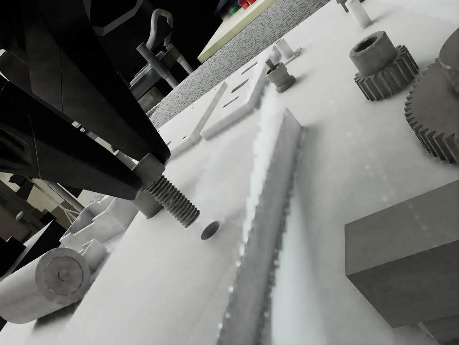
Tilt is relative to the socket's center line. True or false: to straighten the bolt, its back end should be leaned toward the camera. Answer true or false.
true

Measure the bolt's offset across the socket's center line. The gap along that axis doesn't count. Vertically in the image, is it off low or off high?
Low

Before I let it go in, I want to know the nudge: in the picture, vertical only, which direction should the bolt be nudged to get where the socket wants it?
Up

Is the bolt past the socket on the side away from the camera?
Yes
